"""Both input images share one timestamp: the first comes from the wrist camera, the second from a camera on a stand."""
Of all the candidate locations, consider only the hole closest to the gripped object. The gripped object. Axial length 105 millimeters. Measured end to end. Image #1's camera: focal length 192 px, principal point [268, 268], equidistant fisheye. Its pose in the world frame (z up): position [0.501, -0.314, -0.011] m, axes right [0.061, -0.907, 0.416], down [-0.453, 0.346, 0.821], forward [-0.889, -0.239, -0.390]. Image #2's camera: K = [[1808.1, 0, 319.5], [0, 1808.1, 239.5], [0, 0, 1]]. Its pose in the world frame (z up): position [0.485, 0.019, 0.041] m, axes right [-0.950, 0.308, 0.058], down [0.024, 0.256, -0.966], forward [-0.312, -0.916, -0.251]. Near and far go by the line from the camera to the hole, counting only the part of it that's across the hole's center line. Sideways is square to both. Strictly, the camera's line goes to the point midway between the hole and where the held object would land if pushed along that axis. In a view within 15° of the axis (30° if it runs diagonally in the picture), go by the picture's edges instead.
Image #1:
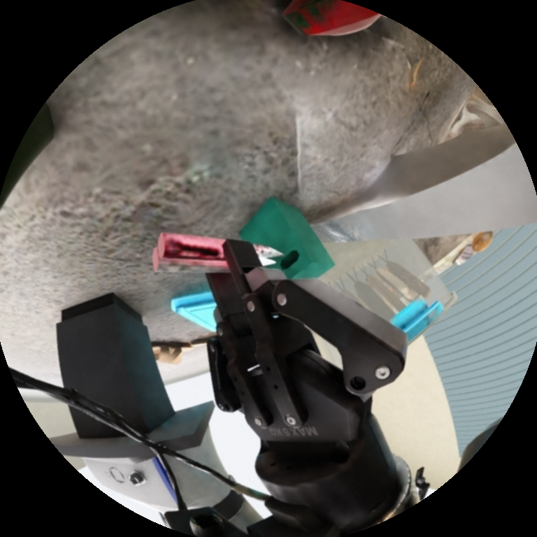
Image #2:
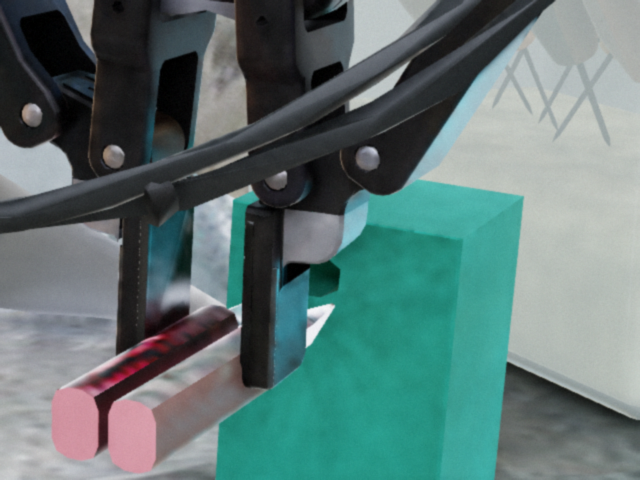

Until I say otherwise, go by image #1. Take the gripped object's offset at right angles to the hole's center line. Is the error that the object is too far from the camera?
Yes
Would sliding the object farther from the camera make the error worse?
Yes
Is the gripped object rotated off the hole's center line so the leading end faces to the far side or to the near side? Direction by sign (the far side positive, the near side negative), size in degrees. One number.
0
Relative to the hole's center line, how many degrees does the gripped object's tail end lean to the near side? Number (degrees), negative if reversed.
0
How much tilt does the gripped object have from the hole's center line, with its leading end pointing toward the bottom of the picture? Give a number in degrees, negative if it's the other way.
-1
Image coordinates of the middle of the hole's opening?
[289, 260]
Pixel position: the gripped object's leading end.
[279, 258]
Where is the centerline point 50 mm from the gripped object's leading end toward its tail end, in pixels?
[235, 255]
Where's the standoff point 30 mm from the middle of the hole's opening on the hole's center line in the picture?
[266, 257]
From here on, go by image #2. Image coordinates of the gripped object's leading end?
[311, 301]
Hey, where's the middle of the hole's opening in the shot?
[296, 272]
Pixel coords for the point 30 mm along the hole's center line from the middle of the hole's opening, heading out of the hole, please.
[244, 303]
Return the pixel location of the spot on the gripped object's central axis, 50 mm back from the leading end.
[222, 356]
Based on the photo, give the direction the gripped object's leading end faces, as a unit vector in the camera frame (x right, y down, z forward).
[0.37, -0.20, 0.91]
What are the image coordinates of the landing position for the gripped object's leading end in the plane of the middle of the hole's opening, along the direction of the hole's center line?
[317, 298]
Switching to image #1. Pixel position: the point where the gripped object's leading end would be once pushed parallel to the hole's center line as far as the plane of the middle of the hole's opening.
[282, 259]
